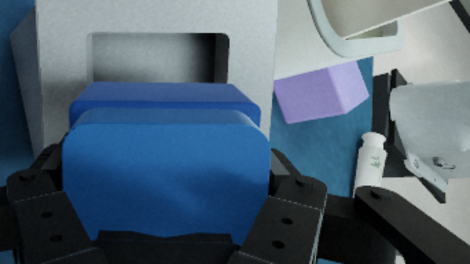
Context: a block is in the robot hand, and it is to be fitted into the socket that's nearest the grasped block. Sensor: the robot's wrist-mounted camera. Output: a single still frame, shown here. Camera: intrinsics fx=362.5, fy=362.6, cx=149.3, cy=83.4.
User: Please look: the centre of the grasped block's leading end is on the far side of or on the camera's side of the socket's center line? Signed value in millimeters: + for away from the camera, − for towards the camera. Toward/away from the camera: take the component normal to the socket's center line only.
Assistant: +18.4
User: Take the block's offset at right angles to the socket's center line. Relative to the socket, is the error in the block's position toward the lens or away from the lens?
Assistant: Away from the lens
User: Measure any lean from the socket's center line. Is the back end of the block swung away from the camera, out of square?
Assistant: No
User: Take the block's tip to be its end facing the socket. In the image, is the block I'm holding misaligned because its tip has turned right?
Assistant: Yes
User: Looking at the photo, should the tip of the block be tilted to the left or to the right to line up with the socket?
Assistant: To the left.
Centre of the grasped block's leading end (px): (161, 153)
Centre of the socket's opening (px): (157, 102)
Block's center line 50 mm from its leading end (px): (164, 213)
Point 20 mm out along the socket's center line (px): (160, 114)
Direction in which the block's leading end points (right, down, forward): [0.01, -0.19, 0.98]
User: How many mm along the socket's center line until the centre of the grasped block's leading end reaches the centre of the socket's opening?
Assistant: Can't tell exactly from this far: about 7 to 26 mm. A closer look would help.
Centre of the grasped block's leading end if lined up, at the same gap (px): (160, 113)
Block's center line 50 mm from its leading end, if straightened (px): (174, 215)
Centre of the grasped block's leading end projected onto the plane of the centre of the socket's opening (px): (158, 139)
